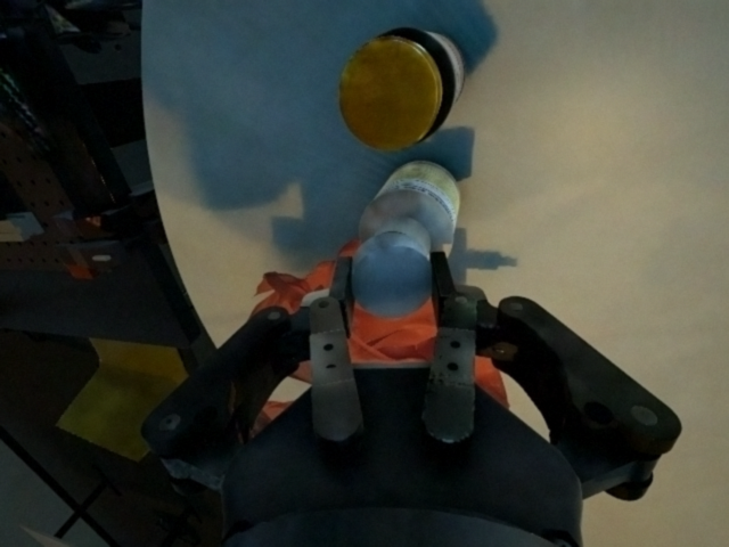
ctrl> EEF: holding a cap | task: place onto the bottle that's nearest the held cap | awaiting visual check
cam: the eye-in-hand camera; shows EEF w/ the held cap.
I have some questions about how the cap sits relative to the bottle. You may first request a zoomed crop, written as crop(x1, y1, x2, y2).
crop(310, 200, 440, 330)
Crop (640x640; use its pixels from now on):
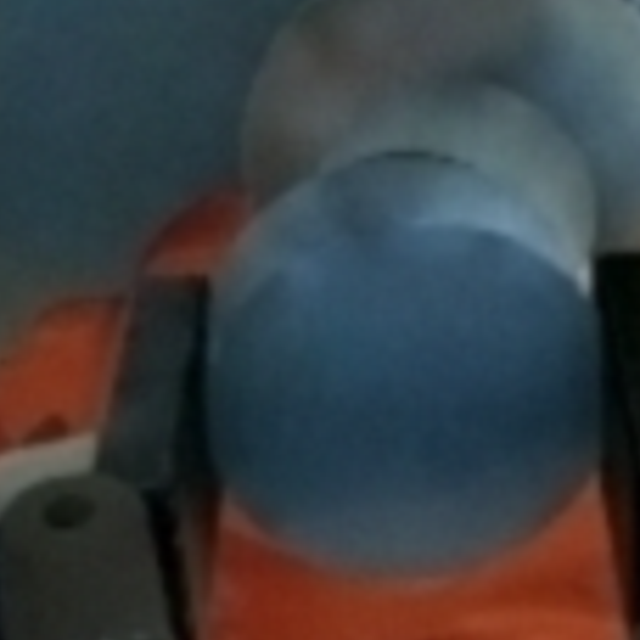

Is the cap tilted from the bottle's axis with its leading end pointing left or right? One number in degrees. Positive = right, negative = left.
-16.1

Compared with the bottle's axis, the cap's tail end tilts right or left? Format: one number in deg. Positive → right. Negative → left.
16.1

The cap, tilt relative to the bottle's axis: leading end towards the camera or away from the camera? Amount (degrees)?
away, 10.4°

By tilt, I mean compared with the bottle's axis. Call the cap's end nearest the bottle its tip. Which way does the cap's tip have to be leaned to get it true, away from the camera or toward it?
Toward

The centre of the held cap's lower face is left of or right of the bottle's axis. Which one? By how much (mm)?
left, 0.1 mm

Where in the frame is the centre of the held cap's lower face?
(394,336)

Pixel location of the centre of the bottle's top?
(419,283)

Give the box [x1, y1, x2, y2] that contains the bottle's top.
[282, 151, 563, 405]

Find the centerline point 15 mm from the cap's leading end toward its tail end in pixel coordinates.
(410,408)

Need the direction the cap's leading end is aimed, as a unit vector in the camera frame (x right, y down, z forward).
[-0.04, -0.47, 0.88]

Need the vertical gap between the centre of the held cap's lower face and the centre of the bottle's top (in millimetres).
11.2 mm

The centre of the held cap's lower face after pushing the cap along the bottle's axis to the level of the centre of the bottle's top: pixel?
(418,284)
